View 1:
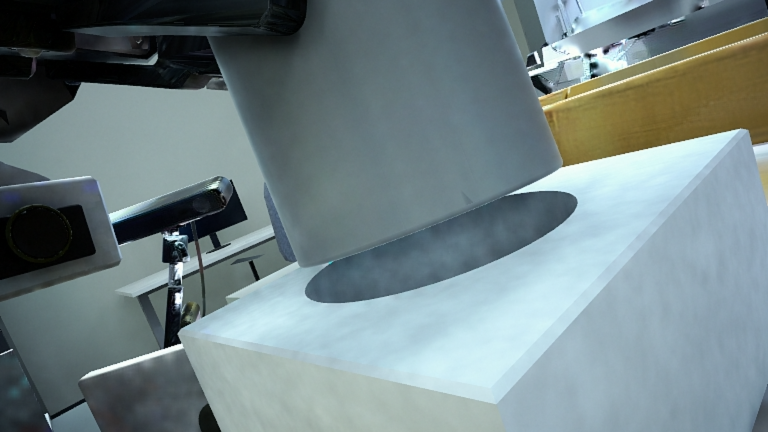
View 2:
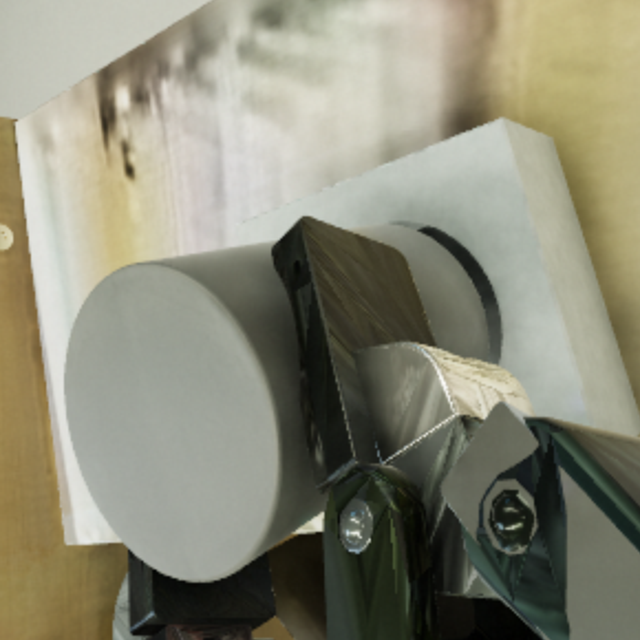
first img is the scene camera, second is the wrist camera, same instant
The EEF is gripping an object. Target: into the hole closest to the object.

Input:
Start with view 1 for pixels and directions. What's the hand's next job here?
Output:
Swing the object's back end 7° towards the camera, pivoting on its leading end. Then guide it straight in.
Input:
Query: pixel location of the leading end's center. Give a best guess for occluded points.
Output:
(428, 216)
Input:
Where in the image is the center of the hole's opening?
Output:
(434, 239)
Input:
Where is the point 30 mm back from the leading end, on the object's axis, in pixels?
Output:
(358, 39)
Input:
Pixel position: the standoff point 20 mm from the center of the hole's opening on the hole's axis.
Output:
(391, 119)
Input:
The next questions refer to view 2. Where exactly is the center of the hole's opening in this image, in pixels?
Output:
(400, 326)
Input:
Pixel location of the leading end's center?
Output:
(390, 328)
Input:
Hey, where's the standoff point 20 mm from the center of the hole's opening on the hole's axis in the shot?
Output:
(348, 335)
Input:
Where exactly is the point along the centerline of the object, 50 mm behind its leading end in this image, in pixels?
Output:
(216, 397)
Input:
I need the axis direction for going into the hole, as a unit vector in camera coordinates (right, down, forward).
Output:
[0.58, 0.06, 0.81]
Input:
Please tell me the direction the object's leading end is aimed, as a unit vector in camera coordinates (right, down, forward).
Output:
[0.59, -0.05, 0.80]
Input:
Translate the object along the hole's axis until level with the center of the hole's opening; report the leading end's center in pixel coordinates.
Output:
(399, 327)
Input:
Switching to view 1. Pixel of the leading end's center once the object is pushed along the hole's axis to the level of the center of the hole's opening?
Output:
(436, 238)
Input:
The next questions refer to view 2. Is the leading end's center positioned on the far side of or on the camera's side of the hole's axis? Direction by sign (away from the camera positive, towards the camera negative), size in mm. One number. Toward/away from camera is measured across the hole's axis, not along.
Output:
0
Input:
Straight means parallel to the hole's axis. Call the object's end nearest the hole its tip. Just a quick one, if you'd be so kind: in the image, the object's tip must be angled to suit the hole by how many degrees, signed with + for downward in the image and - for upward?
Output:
+6°
